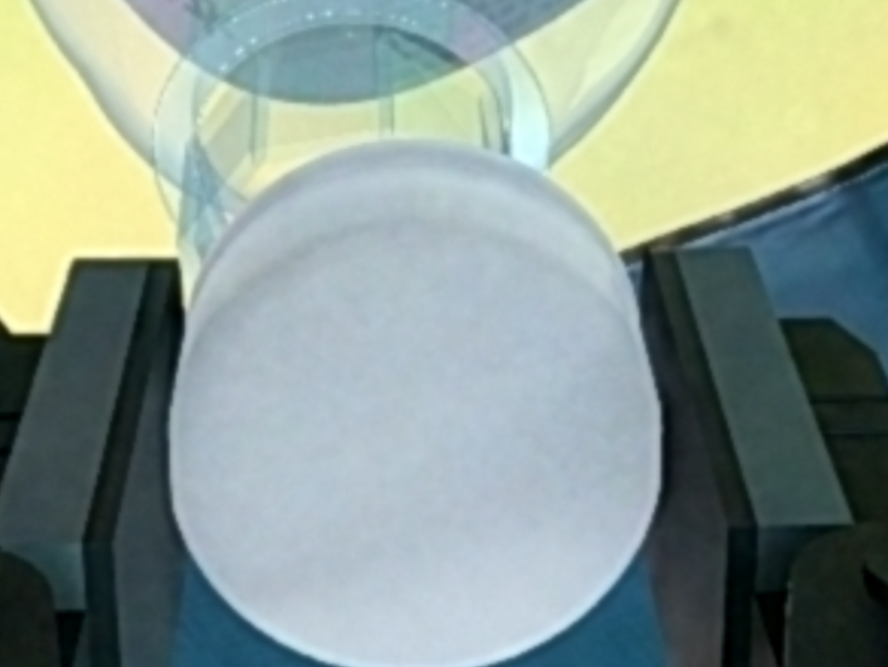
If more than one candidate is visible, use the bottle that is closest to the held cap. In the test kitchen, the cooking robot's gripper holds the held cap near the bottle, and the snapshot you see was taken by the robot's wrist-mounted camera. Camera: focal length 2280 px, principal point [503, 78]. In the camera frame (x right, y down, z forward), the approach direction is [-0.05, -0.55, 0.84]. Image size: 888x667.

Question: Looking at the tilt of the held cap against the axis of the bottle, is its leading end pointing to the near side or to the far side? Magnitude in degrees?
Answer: 14 degrees to the far side
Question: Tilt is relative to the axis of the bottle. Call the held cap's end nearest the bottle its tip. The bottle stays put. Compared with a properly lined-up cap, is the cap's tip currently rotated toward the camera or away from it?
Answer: The tip is rotated 14° away from the camera.
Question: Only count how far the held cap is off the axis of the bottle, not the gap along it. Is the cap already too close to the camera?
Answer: Yes
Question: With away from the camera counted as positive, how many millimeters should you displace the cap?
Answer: 2.0 mm
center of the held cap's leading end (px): [412, 351]
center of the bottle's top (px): [355, 272]
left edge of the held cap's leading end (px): [182, 355]
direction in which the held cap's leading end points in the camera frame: [-0.05, -0.32, 0.95]
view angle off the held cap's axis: 26 degrees
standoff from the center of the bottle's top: 11.6 mm
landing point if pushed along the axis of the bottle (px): [409, 249]
